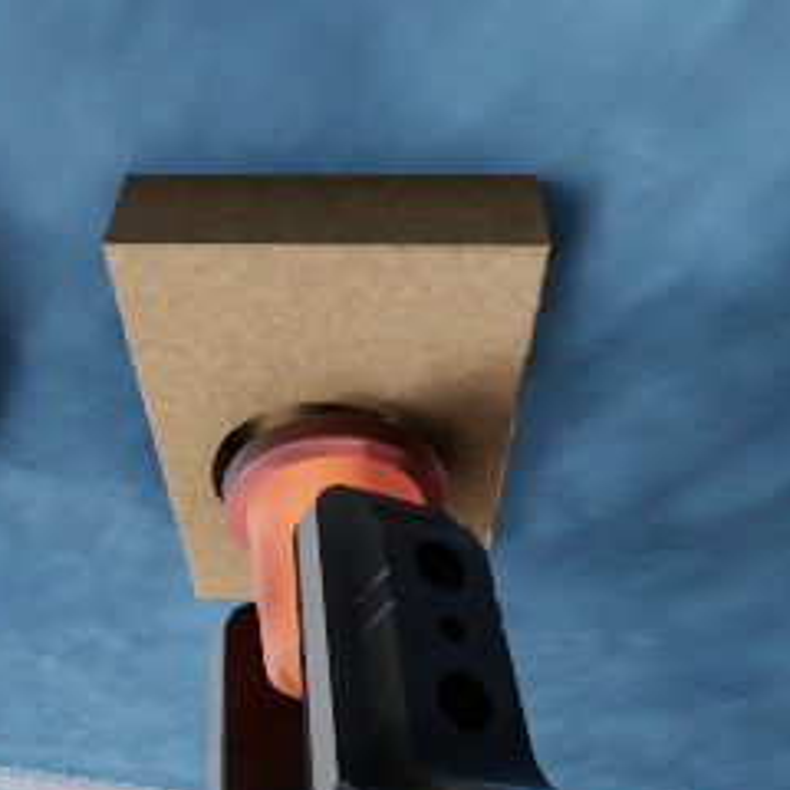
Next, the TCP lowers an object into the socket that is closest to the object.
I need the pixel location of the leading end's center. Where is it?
(333, 489)

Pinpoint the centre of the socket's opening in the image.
(325, 485)

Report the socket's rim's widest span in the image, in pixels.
229 px

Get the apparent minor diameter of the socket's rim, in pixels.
149 px

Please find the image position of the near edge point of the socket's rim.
(329, 402)

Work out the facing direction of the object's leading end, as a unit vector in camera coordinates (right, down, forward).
[-0.04, -0.80, 0.60]

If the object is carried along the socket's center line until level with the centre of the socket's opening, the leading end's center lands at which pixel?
(334, 471)

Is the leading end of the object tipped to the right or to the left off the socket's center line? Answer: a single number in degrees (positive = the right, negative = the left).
-5

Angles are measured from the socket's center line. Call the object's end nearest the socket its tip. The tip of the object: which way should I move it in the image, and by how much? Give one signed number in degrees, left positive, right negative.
-5°

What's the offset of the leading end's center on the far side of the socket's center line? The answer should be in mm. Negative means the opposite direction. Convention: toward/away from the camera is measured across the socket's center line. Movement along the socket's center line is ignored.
-3.4
